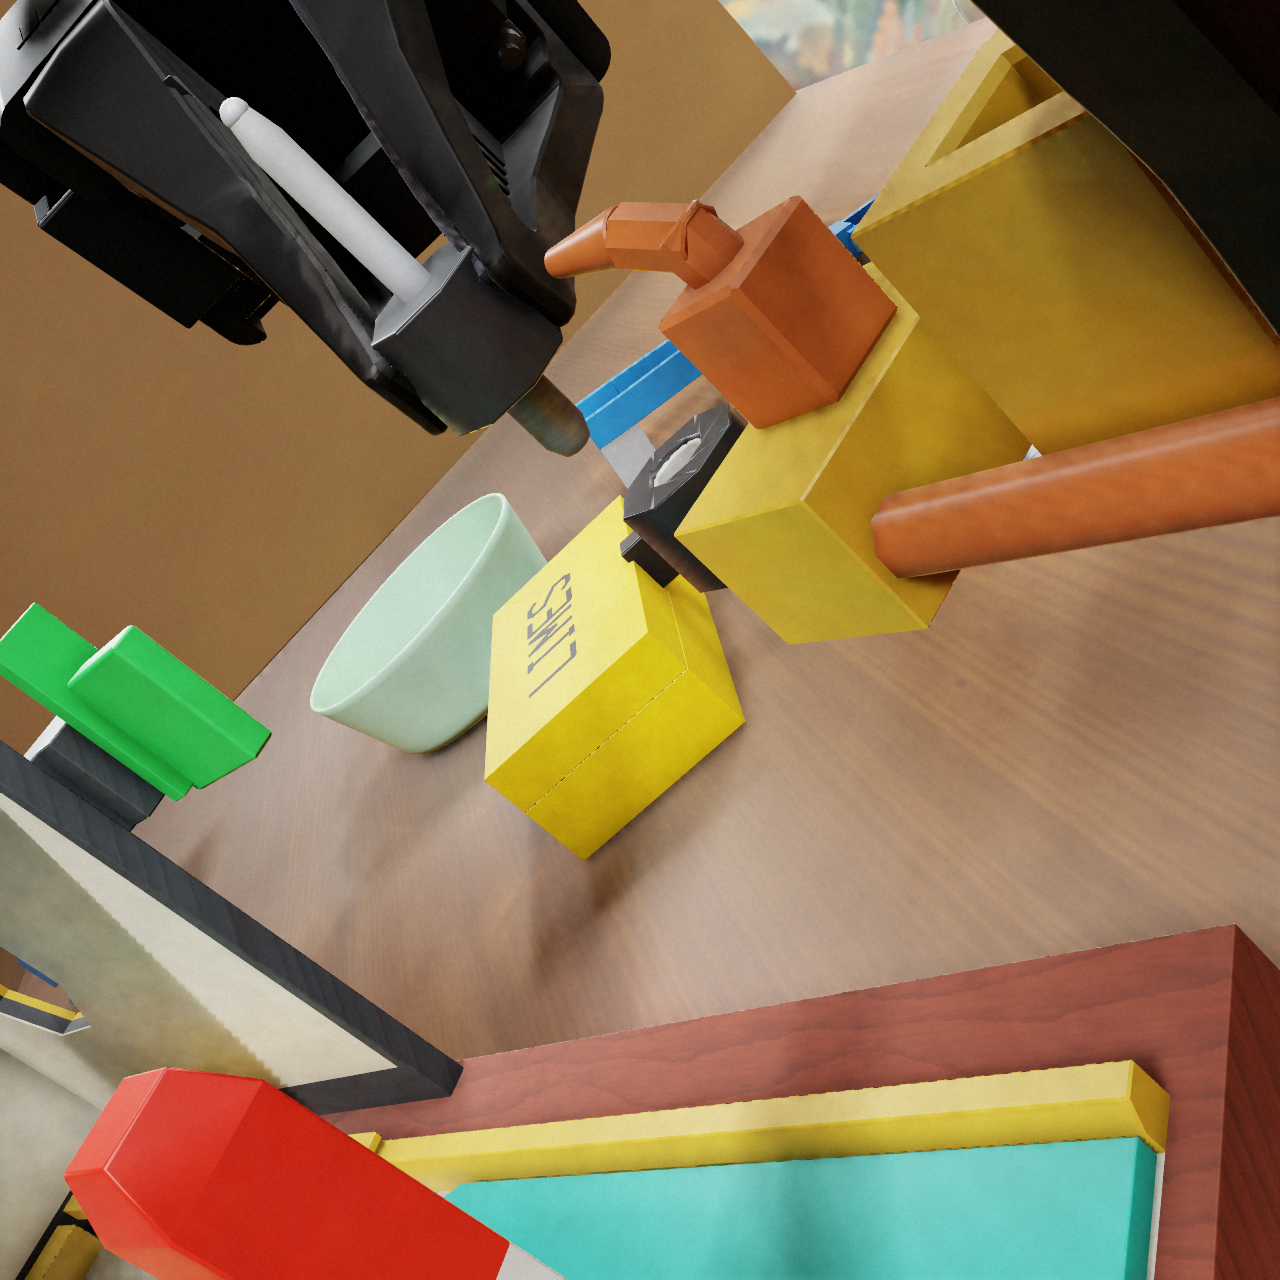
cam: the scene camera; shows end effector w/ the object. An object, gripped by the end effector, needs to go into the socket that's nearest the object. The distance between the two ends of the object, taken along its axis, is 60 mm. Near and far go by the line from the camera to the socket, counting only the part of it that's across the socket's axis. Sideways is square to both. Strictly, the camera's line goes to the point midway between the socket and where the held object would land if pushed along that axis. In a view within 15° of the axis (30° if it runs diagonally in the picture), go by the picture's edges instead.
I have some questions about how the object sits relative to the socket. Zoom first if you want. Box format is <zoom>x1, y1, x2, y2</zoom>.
<zoom>420, 260, 780, 620</zoom>
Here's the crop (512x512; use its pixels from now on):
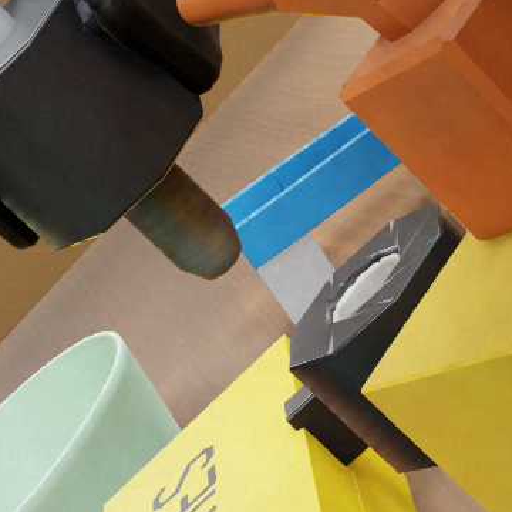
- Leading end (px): (225, 263)
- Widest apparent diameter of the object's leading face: 60 px
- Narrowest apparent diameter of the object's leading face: 21 px
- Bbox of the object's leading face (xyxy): [203, 240, 247, 286]
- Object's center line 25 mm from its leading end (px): (36, 80)
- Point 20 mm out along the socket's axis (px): (214, 137)
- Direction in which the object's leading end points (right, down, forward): [0.66, 0.59, 0.46]
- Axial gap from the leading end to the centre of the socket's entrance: 10.2 mm
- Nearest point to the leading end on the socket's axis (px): (288, 211)
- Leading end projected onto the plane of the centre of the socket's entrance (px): (299, 334)
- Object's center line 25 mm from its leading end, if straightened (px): (32, 76)

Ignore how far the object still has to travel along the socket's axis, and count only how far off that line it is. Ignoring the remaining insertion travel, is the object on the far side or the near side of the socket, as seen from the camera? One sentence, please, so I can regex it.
It is on the far side.

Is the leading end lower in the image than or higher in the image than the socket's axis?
Lower

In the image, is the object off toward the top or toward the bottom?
Bottom

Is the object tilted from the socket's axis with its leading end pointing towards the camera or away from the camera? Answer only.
Away
